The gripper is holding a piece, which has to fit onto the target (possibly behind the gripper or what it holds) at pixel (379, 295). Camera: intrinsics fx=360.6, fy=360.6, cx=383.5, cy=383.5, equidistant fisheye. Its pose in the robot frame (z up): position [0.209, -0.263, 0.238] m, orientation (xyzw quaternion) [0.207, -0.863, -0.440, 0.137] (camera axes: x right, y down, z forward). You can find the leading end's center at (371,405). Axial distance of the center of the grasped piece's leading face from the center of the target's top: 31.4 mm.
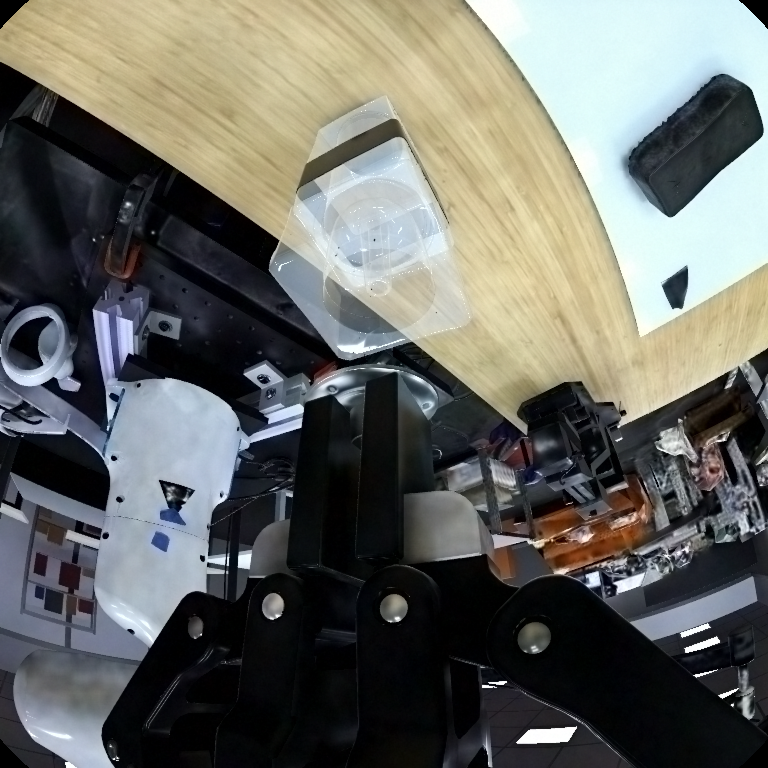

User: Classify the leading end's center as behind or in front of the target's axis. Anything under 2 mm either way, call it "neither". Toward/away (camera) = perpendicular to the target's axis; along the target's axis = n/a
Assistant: behind
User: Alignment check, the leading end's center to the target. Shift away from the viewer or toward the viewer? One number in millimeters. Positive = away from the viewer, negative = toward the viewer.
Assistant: -6.2
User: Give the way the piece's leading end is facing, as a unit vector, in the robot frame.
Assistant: [0.00, 0.00, -1.00]
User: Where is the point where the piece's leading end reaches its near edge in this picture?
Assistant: (367,363)
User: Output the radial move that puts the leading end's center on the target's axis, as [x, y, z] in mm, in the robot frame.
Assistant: [0.1, -7.1, 0.0]
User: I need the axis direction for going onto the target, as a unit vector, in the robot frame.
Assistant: [0.00, 0.00, -1.00]
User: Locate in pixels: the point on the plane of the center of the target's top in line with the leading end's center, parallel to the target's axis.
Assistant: (367,312)
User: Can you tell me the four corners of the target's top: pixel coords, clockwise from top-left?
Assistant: (262,266), (435,196), (476,325), (342,365)
